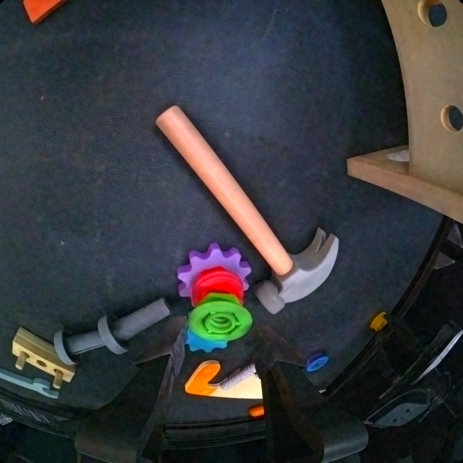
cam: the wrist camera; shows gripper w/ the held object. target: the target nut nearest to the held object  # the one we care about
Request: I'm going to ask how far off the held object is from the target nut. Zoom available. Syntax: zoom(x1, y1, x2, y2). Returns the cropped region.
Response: zoom(190, 240, 300, 350)
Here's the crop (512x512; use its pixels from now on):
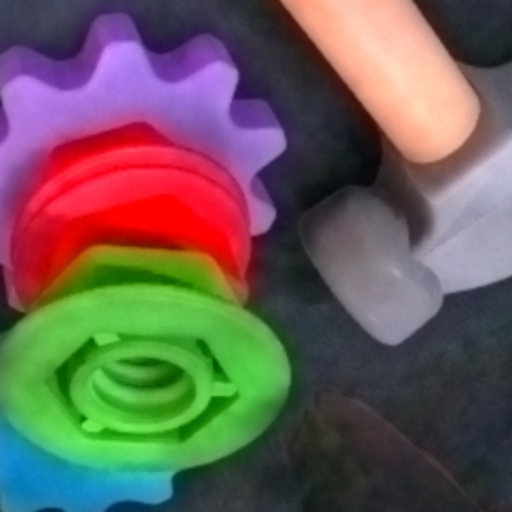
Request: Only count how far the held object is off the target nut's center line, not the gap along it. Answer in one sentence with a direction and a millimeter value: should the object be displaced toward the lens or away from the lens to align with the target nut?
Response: It should be displaced 7.4 mm away from the lens.
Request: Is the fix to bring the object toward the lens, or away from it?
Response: Away from the lens, 7.4 mm.
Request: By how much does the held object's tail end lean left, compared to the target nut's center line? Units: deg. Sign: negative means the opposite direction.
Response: 12
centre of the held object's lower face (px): [140, 316]
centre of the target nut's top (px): [150, 321]
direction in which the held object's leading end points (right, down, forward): [-0.04, -0.46, 0.88]
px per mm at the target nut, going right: 7.5
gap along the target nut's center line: 5.6 mm
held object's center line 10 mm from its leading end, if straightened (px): [157, 373]
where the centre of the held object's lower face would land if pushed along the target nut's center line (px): [131, 286]
